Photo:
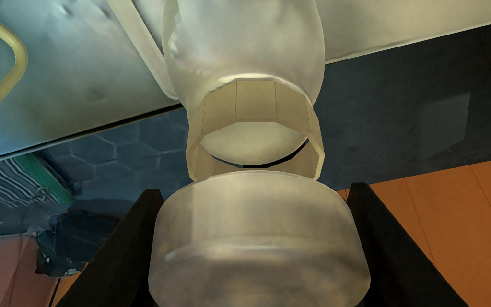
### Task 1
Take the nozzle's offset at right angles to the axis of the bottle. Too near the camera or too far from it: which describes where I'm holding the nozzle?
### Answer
Too near the camera.
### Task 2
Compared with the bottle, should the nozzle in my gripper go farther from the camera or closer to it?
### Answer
It should go farther from the camera.
